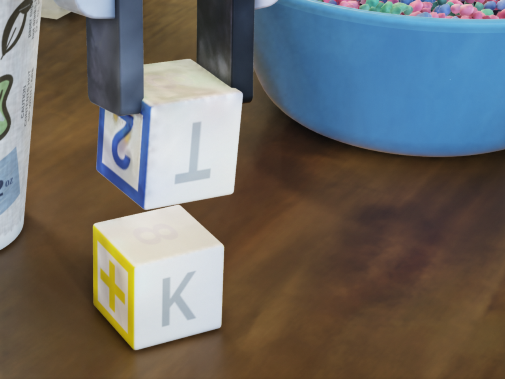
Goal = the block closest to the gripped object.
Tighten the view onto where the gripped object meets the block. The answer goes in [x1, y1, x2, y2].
[0, 20, 300, 320]
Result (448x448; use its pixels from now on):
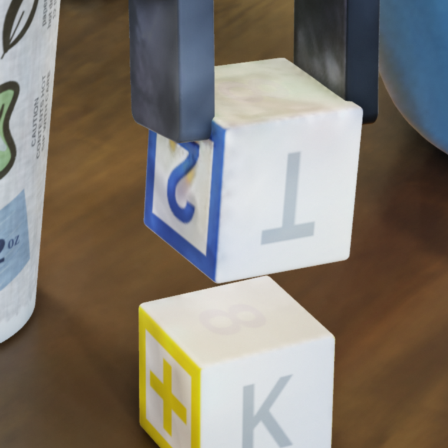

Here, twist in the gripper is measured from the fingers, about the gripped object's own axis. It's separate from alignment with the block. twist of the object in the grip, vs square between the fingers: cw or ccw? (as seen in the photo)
ccw

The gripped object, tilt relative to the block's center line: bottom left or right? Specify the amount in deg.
3° left

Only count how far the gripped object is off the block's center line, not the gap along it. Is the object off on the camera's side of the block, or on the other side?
the camera's side

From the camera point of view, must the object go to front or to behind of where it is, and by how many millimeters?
To behind, 2.1 mm

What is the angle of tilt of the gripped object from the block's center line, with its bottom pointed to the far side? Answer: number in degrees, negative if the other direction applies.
-3

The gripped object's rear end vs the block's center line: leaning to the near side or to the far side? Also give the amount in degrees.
3° to the far side

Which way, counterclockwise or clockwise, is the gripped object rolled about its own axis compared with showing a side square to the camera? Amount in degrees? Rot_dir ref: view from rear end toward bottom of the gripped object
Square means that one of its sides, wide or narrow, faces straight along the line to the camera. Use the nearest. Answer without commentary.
32° counterclockwise

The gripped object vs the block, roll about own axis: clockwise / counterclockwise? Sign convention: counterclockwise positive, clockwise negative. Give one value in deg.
3
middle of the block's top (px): [236, 318]
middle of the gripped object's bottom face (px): [245, 243]
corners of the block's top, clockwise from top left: [135, 301], [268, 272], [338, 335], [200, 368]
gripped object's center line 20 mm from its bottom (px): [252, 146]
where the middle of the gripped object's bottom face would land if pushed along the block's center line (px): [244, 323]
